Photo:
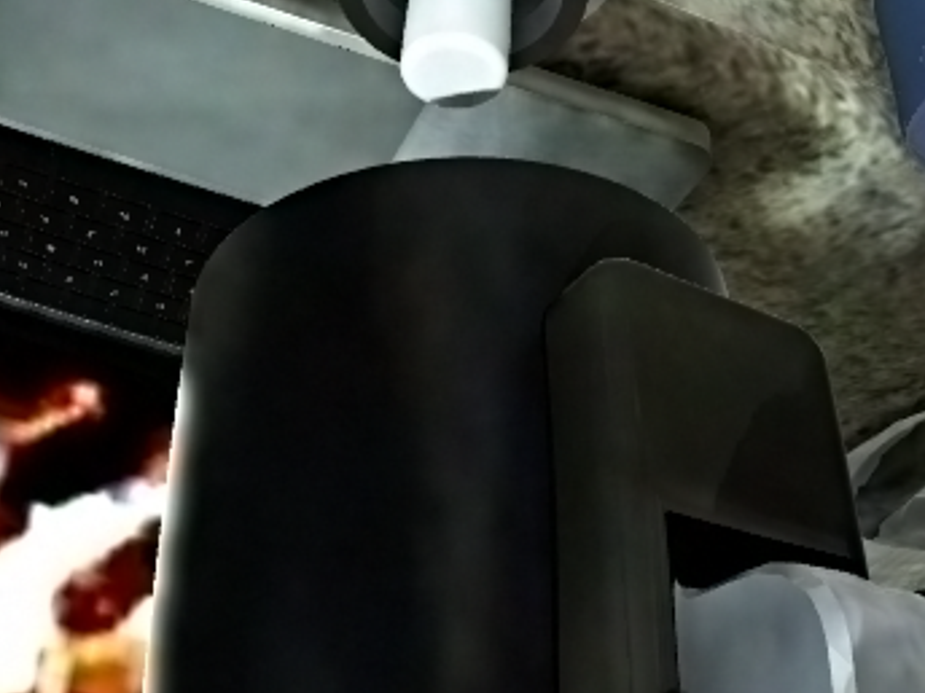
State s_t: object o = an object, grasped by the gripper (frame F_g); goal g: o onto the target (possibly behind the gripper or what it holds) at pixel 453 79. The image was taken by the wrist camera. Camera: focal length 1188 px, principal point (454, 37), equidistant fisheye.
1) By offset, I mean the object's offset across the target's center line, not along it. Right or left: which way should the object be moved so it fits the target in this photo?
left

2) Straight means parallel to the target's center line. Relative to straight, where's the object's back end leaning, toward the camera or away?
It's leaning toward the camera.

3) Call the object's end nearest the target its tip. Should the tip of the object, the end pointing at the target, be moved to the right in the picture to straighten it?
Yes

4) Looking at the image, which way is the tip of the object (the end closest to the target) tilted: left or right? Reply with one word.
left

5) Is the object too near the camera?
No

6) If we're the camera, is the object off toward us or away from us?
away from us
